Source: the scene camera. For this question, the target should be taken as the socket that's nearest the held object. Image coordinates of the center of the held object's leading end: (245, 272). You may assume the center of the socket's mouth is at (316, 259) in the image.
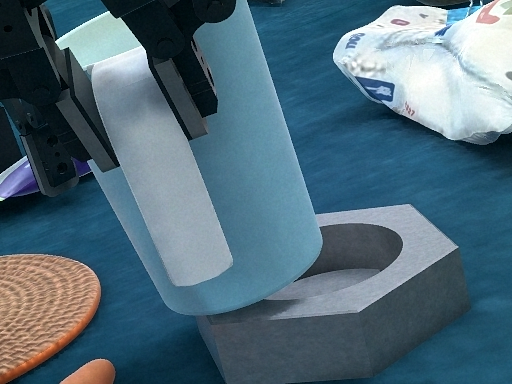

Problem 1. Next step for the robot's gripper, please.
Swing the held object's upper end 8 degrees to the right, pivoting on its lower end. Move the held object 27.5 mm to the right and 10.3 mm further from the camera. Then push it straight in.

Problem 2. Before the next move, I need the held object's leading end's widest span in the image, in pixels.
168 px

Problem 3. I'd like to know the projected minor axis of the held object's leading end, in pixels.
64 px

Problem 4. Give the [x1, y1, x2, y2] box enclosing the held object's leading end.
[166, 229, 323, 318]

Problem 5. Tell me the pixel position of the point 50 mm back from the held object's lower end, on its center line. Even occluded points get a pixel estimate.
(195, 156)

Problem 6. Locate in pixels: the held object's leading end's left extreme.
(166, 303)

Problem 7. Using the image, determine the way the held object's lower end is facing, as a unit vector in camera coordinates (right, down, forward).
[0.36, 0.87, 0.34]

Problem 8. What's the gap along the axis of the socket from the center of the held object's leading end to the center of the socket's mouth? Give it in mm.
6.2 mm

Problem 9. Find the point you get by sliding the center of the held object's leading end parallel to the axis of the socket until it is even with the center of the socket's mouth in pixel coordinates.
(248, 287)
